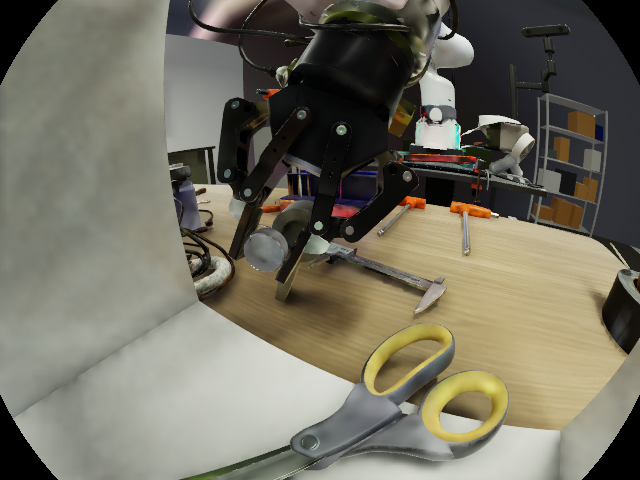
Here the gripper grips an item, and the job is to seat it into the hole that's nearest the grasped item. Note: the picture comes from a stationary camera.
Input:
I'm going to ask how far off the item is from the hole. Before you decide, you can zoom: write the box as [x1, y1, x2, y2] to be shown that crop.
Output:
[220, 180, 340, 300]
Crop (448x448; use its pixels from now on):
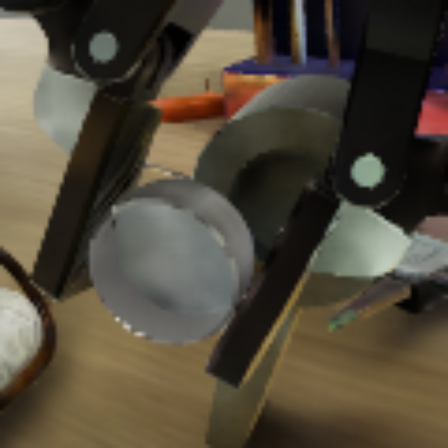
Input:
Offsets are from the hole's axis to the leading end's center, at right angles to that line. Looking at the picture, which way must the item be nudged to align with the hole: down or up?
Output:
Down
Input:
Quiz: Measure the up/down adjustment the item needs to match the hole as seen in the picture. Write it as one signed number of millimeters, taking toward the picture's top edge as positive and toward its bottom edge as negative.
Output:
-6.2 mm
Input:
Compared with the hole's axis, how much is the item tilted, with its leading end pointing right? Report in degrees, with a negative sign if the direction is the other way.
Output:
0
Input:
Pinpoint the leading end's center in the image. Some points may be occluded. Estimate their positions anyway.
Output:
[184, 247]
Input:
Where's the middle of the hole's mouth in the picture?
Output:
[292, 212]
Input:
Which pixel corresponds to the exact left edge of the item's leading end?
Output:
[115, 242]
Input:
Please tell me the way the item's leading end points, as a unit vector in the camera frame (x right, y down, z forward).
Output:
[0.16, -0.38, 0.91]
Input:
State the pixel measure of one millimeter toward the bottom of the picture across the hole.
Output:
4.3
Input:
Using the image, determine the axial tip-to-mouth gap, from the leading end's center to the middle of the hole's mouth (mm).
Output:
34.2 mm
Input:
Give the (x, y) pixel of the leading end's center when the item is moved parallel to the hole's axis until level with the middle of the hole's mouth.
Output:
[239, 182]
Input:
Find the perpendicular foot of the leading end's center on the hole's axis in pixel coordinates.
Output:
[245, 283]
